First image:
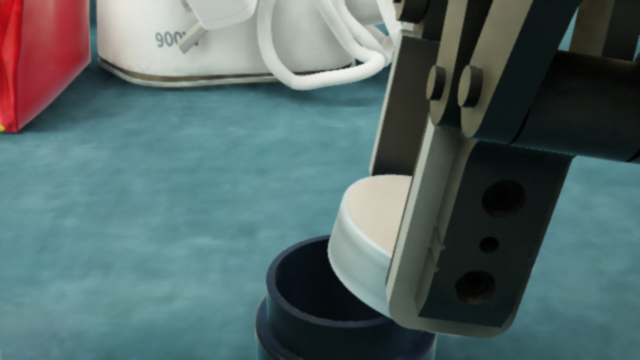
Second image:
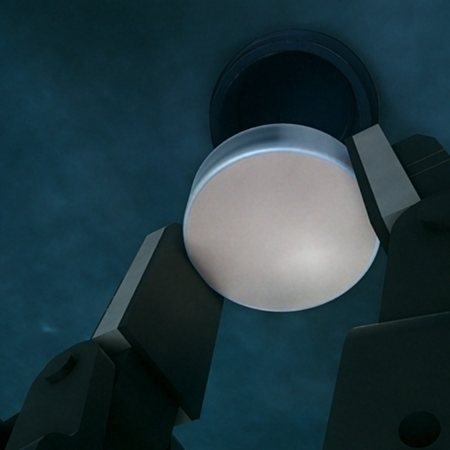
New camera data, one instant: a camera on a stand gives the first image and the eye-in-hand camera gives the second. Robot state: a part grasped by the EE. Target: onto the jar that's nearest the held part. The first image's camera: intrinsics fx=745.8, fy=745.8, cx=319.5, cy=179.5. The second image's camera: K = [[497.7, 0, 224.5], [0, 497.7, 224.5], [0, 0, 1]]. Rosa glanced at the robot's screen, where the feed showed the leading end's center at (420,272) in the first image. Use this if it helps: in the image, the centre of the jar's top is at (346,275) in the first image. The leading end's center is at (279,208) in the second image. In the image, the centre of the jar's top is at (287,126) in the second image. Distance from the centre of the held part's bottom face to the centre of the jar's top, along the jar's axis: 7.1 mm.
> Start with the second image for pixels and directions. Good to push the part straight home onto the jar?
No. Swing the part's back end 7 deg left and 12 deg up in the image, pivoting on its leading end. Shift the part 17 mm up in the image. Then push it straight on.
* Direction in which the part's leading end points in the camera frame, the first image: [-0.25, 0.86, 0.44]
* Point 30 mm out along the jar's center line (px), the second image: (272,152)
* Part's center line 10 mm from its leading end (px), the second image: (280,233)
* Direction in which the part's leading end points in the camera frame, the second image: [0.07, -0.53, 0.84]
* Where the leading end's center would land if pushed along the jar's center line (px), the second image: (282,199)
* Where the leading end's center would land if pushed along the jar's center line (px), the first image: (418,299)
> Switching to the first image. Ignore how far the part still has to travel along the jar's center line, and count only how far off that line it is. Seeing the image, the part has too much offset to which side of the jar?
The right
